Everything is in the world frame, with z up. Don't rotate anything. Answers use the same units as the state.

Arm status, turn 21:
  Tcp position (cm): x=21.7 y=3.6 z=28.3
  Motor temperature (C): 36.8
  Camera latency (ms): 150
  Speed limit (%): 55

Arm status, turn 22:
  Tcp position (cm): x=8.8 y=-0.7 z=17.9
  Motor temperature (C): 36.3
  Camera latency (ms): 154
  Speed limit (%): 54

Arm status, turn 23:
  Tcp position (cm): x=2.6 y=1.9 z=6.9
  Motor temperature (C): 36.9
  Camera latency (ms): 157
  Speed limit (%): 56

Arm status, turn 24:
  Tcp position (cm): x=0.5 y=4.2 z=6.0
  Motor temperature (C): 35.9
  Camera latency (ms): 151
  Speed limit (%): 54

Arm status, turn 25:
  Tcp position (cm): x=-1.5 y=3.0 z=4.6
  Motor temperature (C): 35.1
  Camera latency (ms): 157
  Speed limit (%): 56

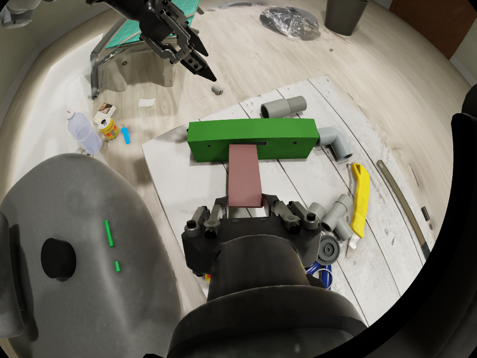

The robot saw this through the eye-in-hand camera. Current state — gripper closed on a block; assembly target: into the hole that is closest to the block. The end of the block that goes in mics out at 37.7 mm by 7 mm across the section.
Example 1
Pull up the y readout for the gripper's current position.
3.0 cm

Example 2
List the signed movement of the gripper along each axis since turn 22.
x=-10.3 y=3.7 z=-13.3

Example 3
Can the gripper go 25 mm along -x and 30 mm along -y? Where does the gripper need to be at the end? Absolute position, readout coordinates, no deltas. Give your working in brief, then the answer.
Now at x=-1.5 y=3.0 z=4.6
Move by x=-2.5 y=-3.0 z=0.0
x: -1.5 - 2.5 = -4.0
y: 3.0 - 3.0 = 0.0
z: 4.6 + 0.0 = 4.6
Final answer: x=-4.0 y=0.0 z=4.6
